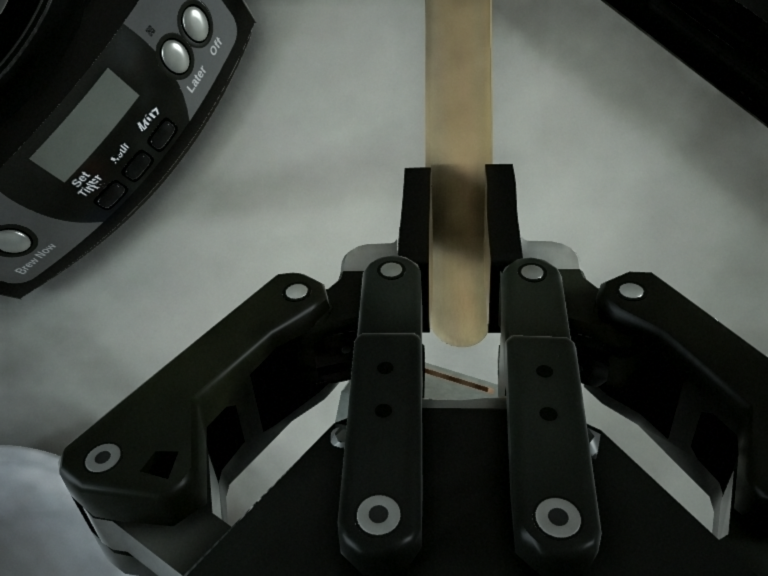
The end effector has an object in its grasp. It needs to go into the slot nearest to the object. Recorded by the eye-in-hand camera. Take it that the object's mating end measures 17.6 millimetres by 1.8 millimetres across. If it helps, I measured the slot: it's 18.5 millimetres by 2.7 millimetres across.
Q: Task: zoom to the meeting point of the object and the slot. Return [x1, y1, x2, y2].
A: [350, 110, 650, 410]
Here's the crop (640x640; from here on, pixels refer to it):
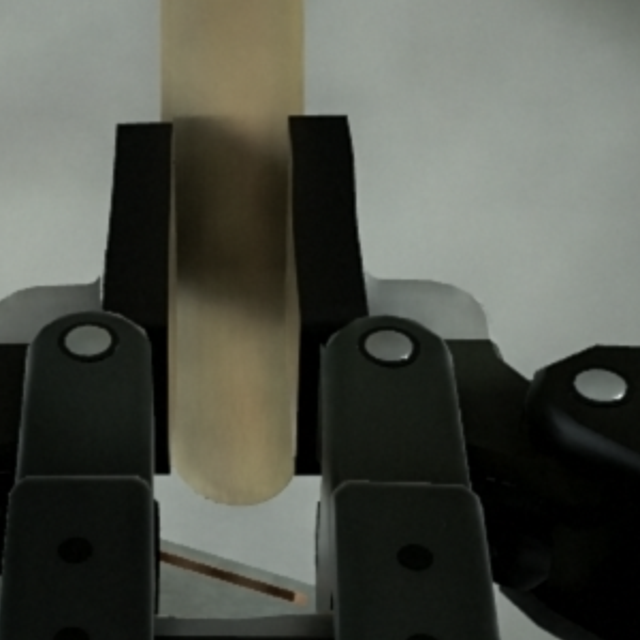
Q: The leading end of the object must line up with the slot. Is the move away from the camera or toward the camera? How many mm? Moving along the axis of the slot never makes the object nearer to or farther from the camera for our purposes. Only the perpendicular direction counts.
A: toward, 10.9 mm
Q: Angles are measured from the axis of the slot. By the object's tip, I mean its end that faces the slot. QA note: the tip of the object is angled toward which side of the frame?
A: Right
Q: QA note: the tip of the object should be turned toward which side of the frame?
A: Left
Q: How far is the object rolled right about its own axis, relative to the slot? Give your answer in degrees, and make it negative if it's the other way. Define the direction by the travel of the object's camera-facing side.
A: -3
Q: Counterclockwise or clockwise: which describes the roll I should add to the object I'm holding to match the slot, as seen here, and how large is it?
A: Counterclockwise, 3°.
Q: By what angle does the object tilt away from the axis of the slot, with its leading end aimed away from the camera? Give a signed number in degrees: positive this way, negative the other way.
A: 6
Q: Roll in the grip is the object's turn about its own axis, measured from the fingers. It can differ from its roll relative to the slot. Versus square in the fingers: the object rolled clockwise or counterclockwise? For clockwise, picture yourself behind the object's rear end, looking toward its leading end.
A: clockwise
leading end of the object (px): (232, 503)
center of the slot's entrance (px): (223, 575)
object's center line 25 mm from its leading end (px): (232, 329)
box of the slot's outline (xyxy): [151, 549, 296, 602]
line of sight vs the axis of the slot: 62°
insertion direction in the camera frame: [-0.20, 0.90, 0.38]
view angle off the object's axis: 60°
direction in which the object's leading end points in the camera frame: [0.04, 0.90, 0.44]
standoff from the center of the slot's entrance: 4.8 mm
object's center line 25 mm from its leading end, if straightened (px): (279, 329)
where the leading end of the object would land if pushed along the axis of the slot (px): (223, 535)
